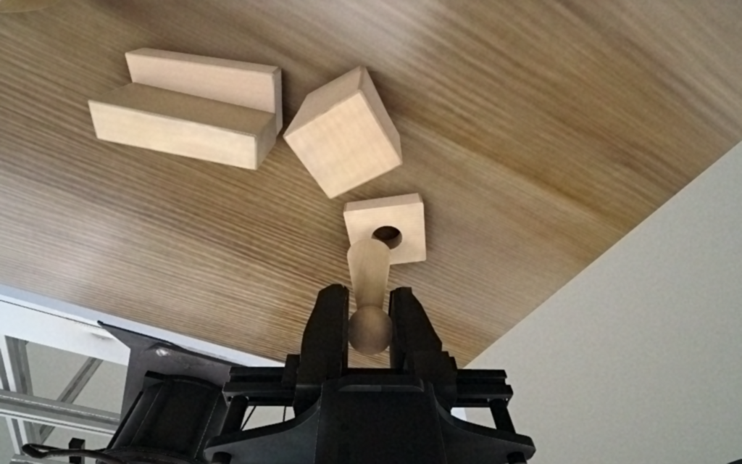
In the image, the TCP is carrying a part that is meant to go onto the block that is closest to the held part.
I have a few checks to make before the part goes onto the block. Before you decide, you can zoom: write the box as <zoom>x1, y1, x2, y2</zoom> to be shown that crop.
<zoom>240, 150, 490, 400</zoom>
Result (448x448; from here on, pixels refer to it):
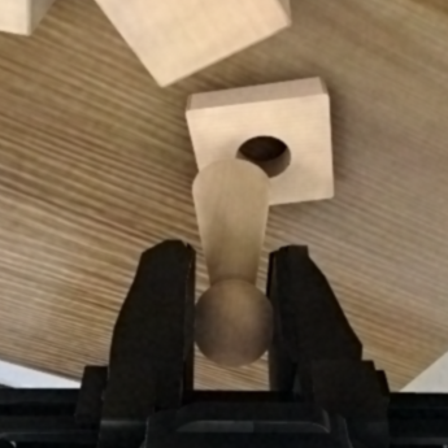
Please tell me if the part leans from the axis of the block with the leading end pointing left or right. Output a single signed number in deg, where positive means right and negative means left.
-1.0
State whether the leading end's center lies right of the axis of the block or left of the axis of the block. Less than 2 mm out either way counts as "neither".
Left
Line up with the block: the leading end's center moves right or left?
Right
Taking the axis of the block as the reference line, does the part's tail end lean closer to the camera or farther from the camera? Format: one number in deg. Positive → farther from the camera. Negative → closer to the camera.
-0.4
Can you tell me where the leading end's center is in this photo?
(231, 189)
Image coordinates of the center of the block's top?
(264, 157)
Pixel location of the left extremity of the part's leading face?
(192, 190)
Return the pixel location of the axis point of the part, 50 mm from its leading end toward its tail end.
(233, 322)
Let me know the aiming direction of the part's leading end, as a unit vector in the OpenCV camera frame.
[-0.01, -0.59, 0.81]
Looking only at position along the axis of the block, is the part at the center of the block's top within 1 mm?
No
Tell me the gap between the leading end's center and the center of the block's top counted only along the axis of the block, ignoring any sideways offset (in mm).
16 mm
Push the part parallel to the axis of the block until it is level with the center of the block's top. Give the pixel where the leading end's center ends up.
(232, 157)
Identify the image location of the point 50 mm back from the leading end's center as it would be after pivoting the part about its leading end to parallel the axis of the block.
(229, 323)
